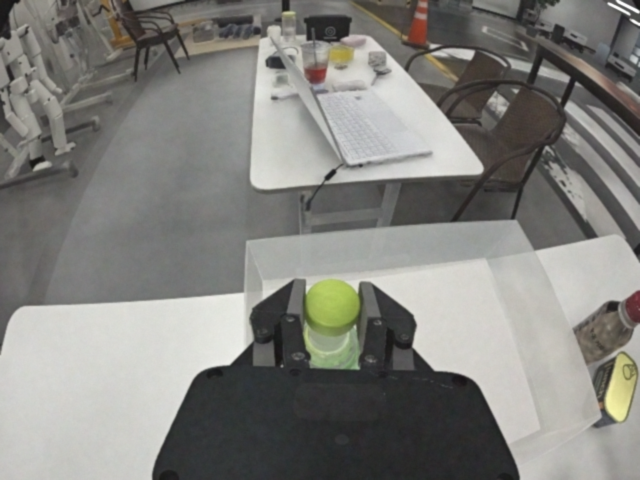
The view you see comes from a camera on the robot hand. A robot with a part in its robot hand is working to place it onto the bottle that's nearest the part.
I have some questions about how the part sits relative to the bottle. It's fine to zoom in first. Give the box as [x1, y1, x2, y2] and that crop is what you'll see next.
[270, 240, 390, 360]
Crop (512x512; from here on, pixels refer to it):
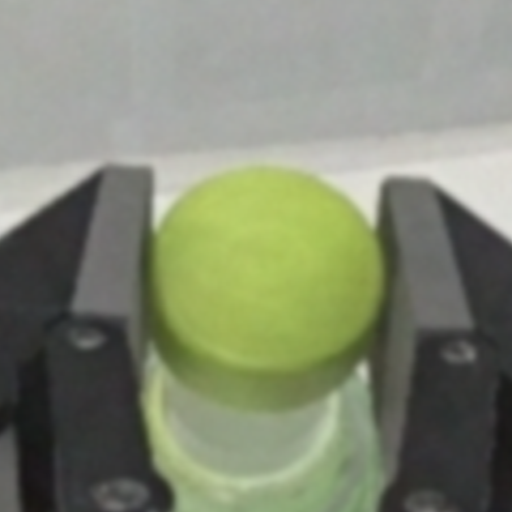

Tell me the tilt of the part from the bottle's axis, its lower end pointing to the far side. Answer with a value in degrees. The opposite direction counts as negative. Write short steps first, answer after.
Lower end at [261, 307]
10 mm back along its center line: [265, 271]
If it were straight, that would be at [265, 272]
The difference has a component of 0.8 px to the far side
At about 7.24 px/mm, that's 0.8 / 7.24 = 0.1 mm
Its upper end leans asin(0.1 / 10) = 1° that way, so its lower end points to the near side
Answer: -1

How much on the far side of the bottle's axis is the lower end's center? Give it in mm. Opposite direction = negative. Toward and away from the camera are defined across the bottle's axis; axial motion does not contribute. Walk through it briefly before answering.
Lower end at [261, 307], bottle at [248, 374]
Gap along the axis ≈ 30.2 mm
Pushed straight on, it lands at [250, 392]
Its miss has a component of 17.6 px to the near side
Scale that way ≈ 6.13 px/mm
Offset = 17.6 / 6.13 = 2.9 mm
Answer: -2.9

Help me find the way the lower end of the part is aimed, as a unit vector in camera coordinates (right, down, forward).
[-0.02, 0.63, 0.78]

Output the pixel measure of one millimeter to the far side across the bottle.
6.1
